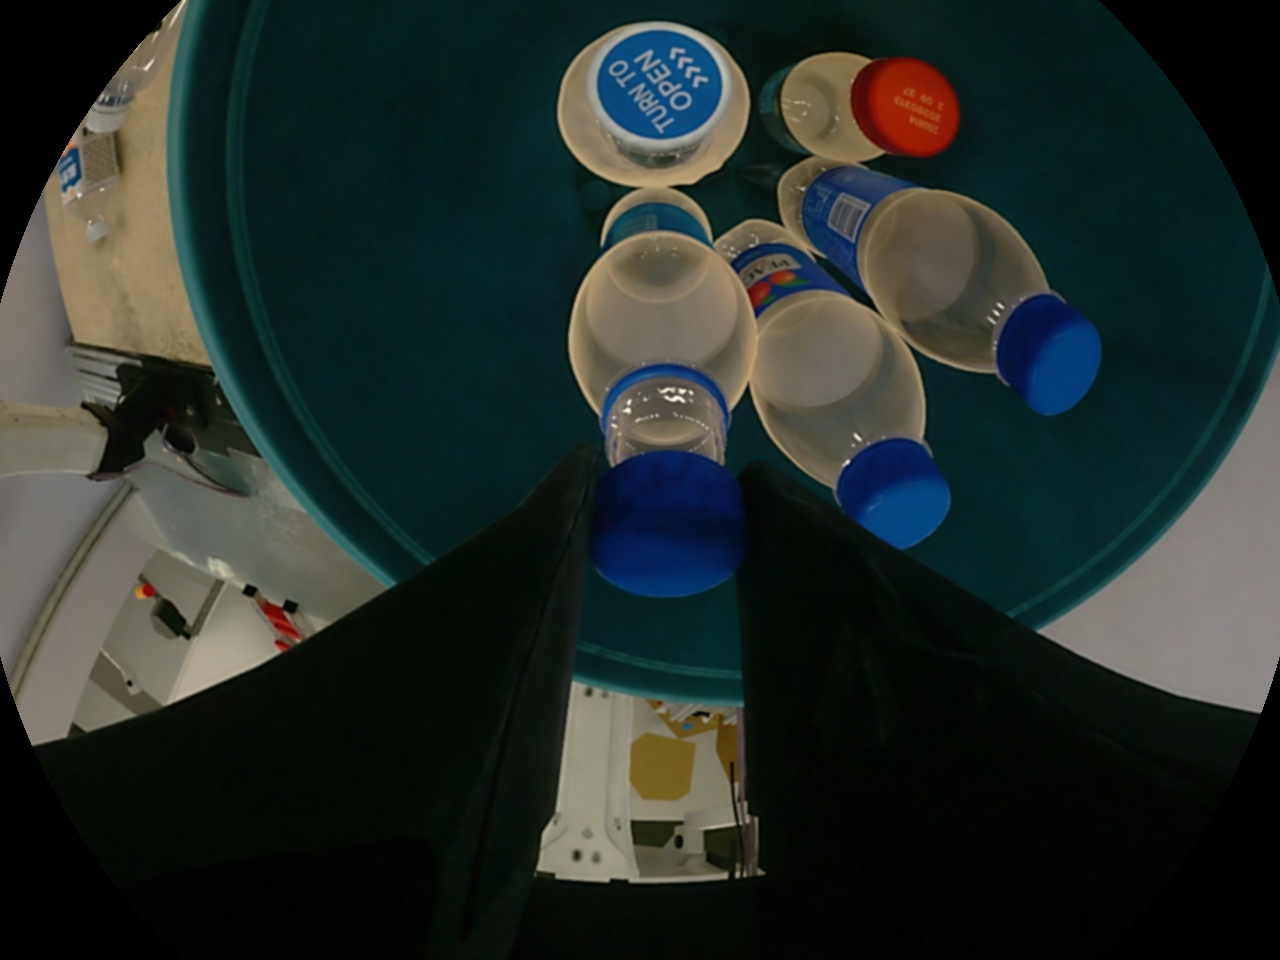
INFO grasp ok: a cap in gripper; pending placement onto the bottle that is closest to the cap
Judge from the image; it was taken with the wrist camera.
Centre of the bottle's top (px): x=666, y=459
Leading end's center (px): x=666, y=507
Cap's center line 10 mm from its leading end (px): x=668, y=546
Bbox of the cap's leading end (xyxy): [591, 449, 741, 552]
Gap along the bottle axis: 12.4 mm
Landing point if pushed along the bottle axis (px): x=665, y=466
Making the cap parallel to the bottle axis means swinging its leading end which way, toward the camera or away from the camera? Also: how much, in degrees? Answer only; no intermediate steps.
Away, 1.0°
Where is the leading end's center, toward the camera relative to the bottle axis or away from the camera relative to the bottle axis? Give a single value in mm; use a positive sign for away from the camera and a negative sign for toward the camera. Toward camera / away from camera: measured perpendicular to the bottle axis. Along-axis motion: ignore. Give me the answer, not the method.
2.1
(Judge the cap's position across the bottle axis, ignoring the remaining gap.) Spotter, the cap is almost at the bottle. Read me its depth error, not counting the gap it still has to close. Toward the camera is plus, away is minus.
-2.1 mm
